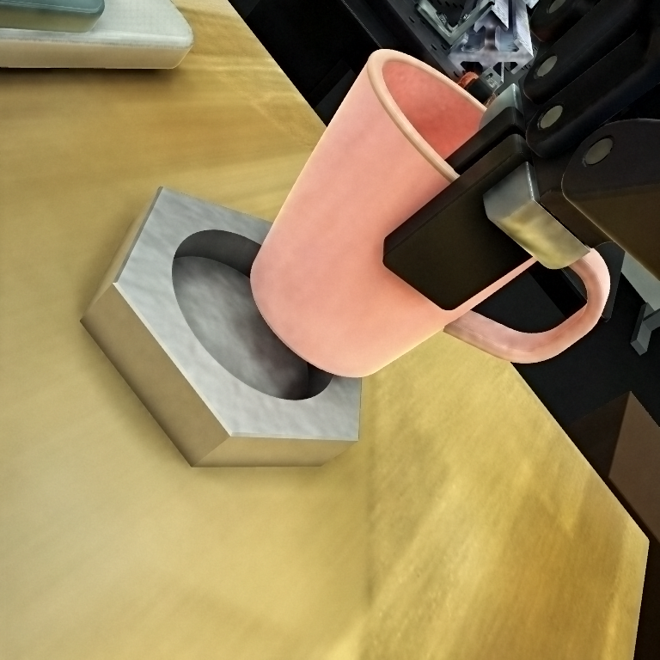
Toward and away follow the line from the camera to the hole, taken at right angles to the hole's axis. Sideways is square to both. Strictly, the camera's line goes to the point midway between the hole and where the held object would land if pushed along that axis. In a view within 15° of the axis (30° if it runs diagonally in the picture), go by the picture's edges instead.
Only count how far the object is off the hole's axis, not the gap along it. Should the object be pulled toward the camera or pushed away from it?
pulled
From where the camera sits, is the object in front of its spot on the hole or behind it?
behind
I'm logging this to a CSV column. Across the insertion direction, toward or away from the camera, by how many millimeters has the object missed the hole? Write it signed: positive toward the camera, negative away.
-15.7
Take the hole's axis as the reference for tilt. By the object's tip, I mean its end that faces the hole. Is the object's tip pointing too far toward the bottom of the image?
Yes
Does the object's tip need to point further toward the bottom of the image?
No
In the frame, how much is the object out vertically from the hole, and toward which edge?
11.2 mm, toward the bottom edge
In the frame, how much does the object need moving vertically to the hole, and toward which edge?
11.2 mm, toward the top edge
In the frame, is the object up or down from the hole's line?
It's down from the line in the frame.
